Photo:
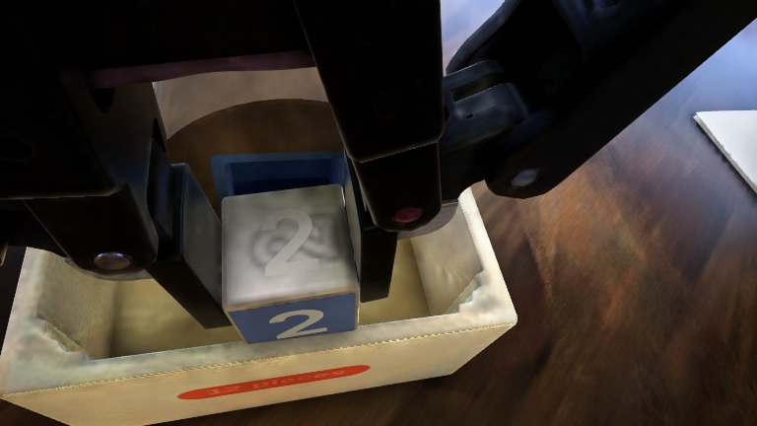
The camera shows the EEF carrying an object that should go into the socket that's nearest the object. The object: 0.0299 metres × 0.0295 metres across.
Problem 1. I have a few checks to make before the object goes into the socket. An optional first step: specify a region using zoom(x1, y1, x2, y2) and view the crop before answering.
zoom(120, 30, 440, 350)
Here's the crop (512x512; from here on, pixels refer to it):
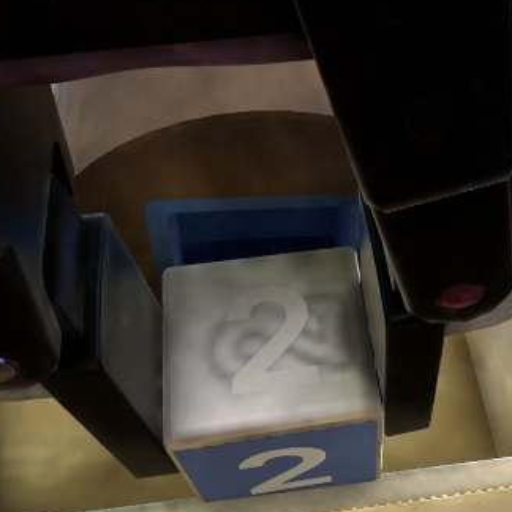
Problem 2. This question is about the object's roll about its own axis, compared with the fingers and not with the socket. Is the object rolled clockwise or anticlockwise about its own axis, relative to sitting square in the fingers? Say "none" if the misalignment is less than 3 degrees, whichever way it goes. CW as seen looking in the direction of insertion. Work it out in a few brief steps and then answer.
Across its leading end, its midline runs from (181, 314) to (355, 291)
Square in the fingers, that would run from (182, 315) to (355, 290)
So it's rolled about 2° clockwise
Final answer: none
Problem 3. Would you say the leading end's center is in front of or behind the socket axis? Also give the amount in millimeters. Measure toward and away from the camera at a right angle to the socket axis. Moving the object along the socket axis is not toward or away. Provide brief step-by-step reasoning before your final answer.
Leading end at (270, 302), socket at (267, 264)
Gap along the axis ≈ 9.7 mm
Pushed straight in, it lands at (265, 257)
Its miss has a component of 7.6 px toward the viewer
Scale that way ≈ 3.21 px/mm
Offset = 7.6 / 3.21 = 2.4 mm
Final answer: 2.4 mm in front
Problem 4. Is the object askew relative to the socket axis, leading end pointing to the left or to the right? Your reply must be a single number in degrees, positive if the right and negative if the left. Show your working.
Leading end at (270, 302)
20 mm back along its center line: (280, 409)
If it were straight, that would be at (282, 409)
The difference has a component of 1.3 px to the left
At about 6.5 px/mm, that's 1.3 / 6.5 = 0.2 mm
Its tail end leans asin(0.2 / 20) = 1° that way, so its leading end points to the right
Final answer: 1
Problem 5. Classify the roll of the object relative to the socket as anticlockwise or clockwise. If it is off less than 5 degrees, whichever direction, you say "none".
anticlockwise
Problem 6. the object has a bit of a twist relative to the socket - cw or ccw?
ccw
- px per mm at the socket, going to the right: 5.6
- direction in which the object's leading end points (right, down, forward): [-0.19, -0.83, 0.52]
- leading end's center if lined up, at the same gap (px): (272, 309)
